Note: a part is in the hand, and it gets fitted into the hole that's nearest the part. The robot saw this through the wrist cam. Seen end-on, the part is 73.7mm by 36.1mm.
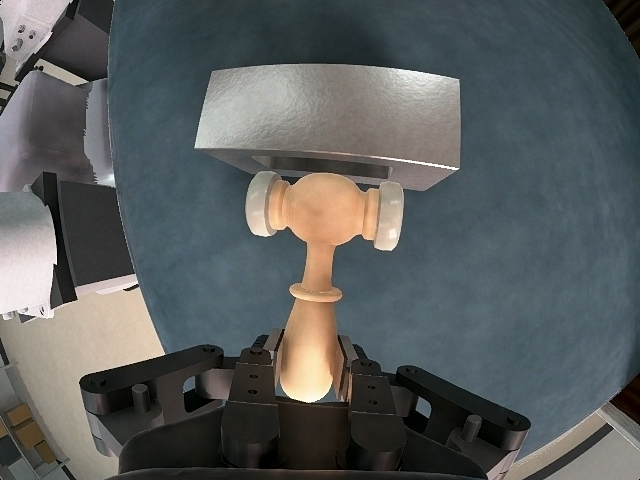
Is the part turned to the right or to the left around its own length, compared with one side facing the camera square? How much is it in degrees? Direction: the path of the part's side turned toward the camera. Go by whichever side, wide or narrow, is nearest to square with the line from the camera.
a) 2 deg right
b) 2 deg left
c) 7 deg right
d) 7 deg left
d
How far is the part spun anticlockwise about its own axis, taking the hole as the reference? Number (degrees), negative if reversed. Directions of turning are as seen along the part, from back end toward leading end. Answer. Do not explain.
-1
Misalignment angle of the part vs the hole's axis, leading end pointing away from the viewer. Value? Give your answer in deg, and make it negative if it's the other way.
3
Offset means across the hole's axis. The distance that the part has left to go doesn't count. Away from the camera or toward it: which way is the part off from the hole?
toward
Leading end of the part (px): x=328, y=173
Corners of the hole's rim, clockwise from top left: x=247, y=155, x=394, y=166, x=388, y=179, x=270, y=169
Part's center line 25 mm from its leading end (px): x=323, y=223
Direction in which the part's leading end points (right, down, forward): [0.11, -0.99, -0.01]
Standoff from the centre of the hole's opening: 0.006 m
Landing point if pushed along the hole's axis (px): x=330, y=162
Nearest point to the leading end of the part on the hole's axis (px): x=321, y=177
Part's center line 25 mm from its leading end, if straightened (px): x=322, y=223
